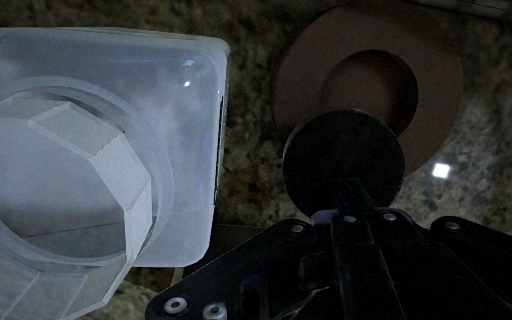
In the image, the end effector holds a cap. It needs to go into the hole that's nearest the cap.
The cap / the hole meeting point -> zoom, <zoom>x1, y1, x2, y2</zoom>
<zoom>202, 0, 512, 310</zoom>
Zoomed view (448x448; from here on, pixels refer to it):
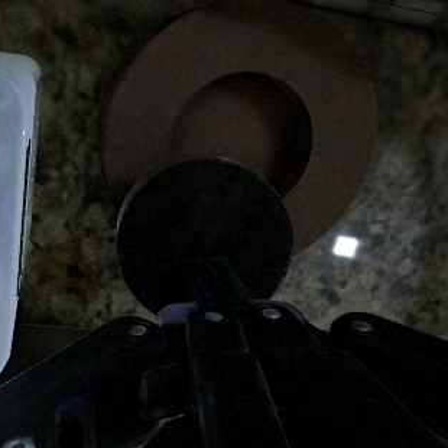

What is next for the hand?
Swing the cap's tail end 6 degrees right and 6 degrees down in the image, pivoting on its leading end. Shift the cap 21.5 mm right and 25.0 mm up in the image. Then guide it straight in.
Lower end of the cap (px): x=194, y=232
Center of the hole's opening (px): x=239, y=148
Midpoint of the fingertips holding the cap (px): x=202, y=286
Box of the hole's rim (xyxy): [167, 71, 312, 217]
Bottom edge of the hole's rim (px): x=232, y=217
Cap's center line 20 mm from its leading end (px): x=203, y=246
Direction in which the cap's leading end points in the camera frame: [0.08, -0.23, 0.97]
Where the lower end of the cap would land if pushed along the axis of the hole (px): x=179, y=210
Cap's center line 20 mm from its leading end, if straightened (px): x=210, y=253
